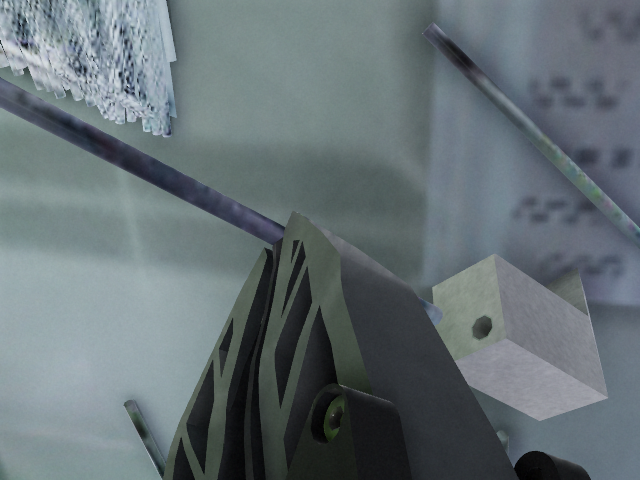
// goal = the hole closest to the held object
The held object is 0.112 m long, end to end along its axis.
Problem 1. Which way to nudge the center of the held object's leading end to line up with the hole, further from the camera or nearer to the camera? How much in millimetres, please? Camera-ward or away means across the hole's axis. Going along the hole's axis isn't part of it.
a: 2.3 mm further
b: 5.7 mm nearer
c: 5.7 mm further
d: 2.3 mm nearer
a
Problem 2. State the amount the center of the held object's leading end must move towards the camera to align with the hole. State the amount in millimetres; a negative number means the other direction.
-2.3
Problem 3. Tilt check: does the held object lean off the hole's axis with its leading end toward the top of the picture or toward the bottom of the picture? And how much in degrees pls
2 deg up
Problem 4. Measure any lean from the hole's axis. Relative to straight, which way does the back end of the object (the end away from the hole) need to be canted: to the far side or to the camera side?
Camera side
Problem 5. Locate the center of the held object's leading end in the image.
(435, 316)
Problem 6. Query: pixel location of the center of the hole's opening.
(482, 327)
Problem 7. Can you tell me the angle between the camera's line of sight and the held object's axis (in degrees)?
53
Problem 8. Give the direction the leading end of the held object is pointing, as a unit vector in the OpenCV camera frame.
[0.80, 0.42, 0.43]
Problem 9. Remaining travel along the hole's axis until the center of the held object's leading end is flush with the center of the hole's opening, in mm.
16.6 mm
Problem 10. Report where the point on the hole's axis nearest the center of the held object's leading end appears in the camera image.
(437, 301)
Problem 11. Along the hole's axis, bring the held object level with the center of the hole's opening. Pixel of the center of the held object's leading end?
(481, 342)
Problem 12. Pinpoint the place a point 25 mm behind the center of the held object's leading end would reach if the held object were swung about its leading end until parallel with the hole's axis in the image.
(357, 272)
